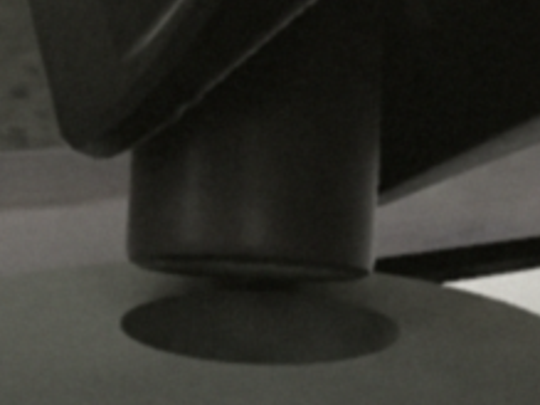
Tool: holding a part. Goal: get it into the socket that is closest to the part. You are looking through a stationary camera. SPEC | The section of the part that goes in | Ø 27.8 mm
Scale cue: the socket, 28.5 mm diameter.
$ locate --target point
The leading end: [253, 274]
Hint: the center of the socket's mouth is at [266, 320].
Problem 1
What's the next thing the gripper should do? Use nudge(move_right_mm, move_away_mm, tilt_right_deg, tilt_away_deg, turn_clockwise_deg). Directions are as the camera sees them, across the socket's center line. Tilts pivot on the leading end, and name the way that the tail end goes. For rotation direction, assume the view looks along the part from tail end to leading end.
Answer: nudge(1.6, -7.9, 0, -16, 0)

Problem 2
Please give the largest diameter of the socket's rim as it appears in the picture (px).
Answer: 279 px

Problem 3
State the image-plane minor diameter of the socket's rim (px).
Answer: 74 px

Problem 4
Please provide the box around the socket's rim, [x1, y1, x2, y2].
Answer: [120, 290, 399, 365]

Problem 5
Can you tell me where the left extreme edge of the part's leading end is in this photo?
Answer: [127, 267]

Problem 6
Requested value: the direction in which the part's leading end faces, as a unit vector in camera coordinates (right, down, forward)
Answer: [-0.04, 1.00, -0.07]

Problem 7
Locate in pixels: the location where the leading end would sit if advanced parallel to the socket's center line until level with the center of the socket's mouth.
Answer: [252, 302]

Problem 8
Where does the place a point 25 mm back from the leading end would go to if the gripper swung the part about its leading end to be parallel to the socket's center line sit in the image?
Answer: [264, 47]

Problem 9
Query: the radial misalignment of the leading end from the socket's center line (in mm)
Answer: 8 mm
